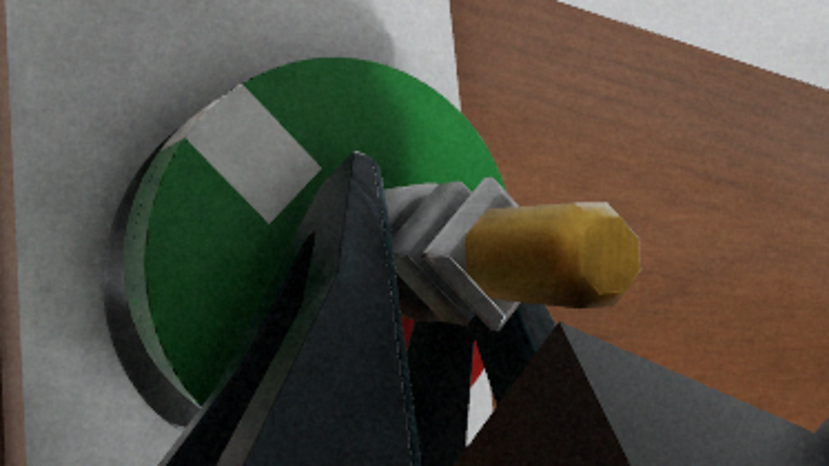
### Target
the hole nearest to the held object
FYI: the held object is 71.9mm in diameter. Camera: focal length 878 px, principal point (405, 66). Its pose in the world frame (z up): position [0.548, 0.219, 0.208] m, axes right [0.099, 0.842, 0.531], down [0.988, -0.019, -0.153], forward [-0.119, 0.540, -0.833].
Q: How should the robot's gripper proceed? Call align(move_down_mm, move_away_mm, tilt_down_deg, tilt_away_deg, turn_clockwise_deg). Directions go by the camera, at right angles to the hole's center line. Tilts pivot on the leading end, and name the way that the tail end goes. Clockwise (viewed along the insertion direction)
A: align(4.0, -0.5, 0, 8, 0)

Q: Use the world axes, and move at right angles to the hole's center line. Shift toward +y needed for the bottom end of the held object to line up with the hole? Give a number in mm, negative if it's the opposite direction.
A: -1.2

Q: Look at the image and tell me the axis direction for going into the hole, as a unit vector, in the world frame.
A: [0.00, 0.00, -1.00]

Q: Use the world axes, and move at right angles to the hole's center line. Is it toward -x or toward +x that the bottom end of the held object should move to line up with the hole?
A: +x

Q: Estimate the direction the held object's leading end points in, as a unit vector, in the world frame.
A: [0.03, 0.13, -0.99]
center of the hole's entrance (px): (280, 267)
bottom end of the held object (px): (300, 249)
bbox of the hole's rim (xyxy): [104, 96, 424, 452]
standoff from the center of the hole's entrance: 8.2 mm
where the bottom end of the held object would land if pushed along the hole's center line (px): (284, 248)
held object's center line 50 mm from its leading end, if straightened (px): (432, 255)
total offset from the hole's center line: 4.1 mm
